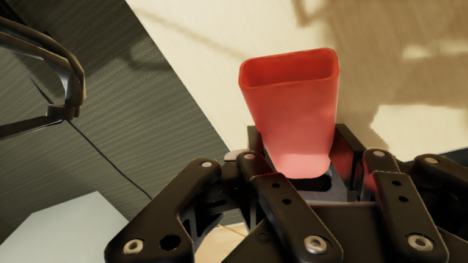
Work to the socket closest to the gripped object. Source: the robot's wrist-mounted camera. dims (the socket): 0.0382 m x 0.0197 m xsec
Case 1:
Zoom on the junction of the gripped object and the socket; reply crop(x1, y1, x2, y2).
crop(150, 0, 380, 230)
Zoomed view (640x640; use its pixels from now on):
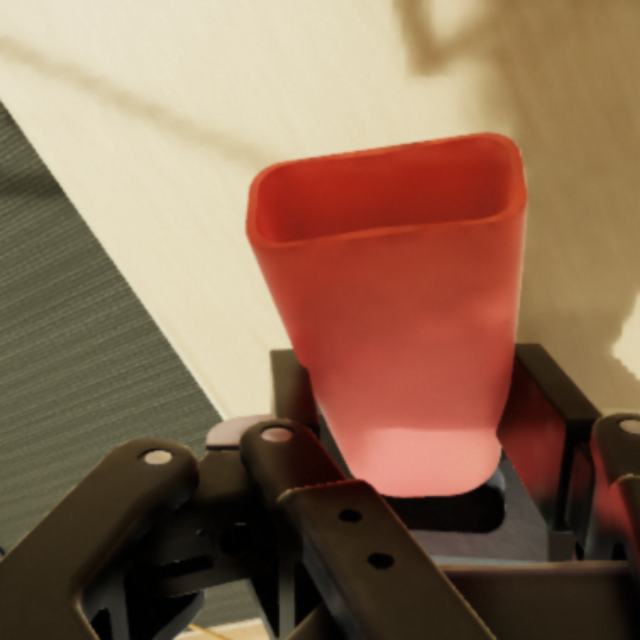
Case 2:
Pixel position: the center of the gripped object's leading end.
x=425, y=471
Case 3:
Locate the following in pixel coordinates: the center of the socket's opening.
x=427, y=494
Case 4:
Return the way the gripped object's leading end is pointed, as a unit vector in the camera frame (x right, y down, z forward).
[0.26, 0.52, 0.81]
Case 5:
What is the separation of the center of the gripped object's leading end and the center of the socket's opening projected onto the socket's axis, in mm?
2.3 mm
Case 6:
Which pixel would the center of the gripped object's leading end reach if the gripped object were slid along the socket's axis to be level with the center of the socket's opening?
x=426, y=475
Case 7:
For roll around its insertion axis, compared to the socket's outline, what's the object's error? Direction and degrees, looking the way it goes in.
Counterclockwise 4.7°
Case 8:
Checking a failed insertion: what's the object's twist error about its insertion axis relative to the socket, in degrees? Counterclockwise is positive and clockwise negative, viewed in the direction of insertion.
4.7°
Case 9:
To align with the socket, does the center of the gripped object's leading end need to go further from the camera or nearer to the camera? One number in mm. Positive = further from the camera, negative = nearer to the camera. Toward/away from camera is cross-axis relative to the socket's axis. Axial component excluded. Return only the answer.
-5.3
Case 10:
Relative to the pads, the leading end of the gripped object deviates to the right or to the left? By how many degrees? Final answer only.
Right, 13.3°
